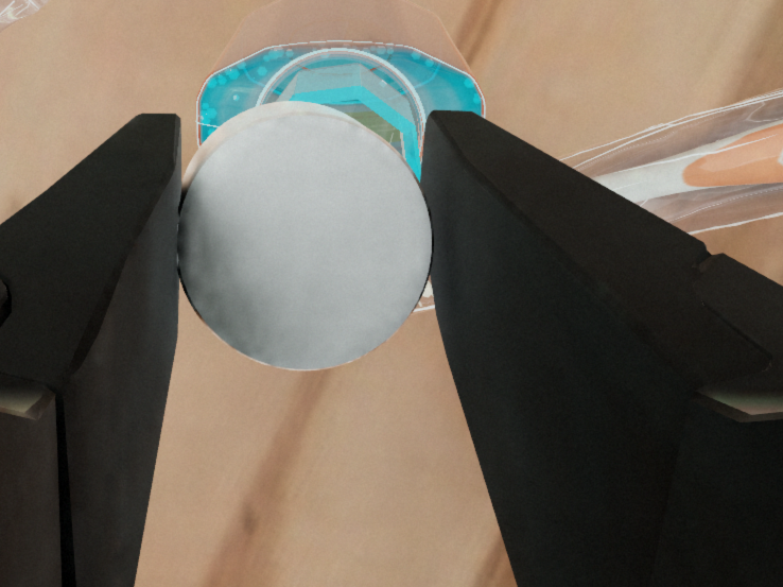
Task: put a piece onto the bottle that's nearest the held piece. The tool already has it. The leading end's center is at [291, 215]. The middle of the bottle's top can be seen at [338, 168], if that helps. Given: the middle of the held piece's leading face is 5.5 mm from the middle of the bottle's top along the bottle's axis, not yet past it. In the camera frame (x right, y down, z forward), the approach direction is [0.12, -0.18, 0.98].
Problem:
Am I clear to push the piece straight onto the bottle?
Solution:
Not yet. Tilt the piece's tail end 5 degrees left and 10 degrees away from the camera, pivoting on its leading end. Move the piece 4 mm right and 4 mm towards the camera. Then slide it straight on.
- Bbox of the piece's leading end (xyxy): [176, 100, 407, 330]
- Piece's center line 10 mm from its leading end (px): [298, 229]
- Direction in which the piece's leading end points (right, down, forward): [0.02, -0.01, 1.00]
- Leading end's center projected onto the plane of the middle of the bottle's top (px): [294, 200]
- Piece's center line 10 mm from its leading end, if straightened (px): [286, 248]
